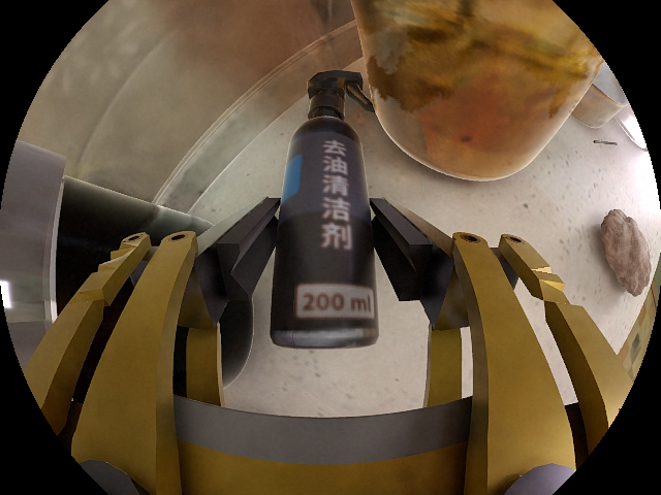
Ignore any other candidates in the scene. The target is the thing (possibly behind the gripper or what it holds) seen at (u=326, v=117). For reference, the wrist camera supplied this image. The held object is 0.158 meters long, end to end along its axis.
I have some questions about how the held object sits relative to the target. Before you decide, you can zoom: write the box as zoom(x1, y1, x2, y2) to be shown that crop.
zoom(260, 60, 390, 190)
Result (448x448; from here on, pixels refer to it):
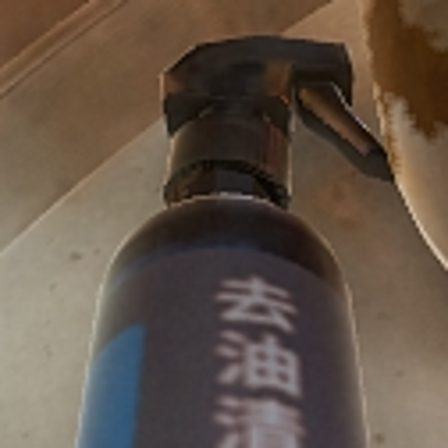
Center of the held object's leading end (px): (225, 205)
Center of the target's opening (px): (227, 199)
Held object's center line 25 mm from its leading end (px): (224, 272)
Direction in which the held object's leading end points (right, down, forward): [-0.01, -0.92, 0.39]
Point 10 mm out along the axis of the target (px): (224, 232)
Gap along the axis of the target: 5 mm
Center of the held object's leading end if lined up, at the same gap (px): (225, 216)
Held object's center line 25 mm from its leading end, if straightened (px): (217, 294)
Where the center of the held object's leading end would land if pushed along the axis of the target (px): (227, 188)
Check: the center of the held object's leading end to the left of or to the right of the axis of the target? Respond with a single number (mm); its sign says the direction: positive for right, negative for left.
0
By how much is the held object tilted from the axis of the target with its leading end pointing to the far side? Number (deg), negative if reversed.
16
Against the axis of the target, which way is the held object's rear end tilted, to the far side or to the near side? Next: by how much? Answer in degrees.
16° to the near side
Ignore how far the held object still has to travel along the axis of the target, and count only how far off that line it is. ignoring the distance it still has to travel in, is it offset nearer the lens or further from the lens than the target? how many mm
nearer the lens, 4 mm
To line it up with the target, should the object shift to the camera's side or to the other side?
the other side
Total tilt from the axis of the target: 17°
